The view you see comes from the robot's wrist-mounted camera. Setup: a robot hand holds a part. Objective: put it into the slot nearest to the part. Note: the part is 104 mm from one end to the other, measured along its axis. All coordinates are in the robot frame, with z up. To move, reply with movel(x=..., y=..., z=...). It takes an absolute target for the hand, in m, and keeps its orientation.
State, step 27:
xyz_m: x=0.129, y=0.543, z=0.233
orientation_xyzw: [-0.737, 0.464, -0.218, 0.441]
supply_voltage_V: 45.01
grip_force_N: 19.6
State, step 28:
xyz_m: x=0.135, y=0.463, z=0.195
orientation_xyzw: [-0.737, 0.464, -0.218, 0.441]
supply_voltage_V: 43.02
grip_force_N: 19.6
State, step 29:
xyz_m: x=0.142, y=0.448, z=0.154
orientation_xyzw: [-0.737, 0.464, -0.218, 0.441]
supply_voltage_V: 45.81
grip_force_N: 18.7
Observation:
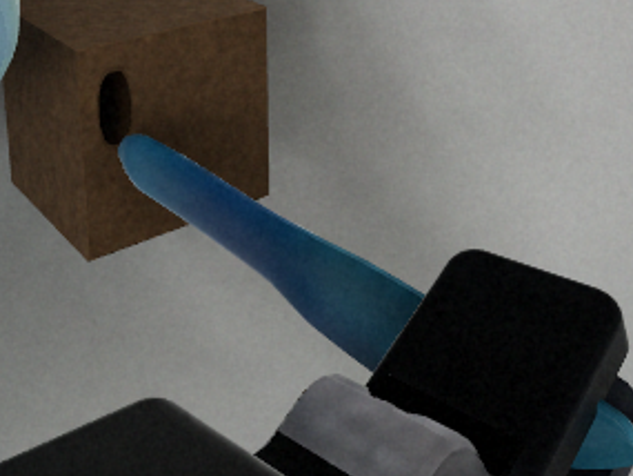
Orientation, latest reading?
[-0.737, 0.464, -0.218, 0.441]
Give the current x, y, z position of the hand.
x=0.142, y=0.448, z=0.154
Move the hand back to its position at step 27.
movel(x=0.129, y=0.543, z=0.233)
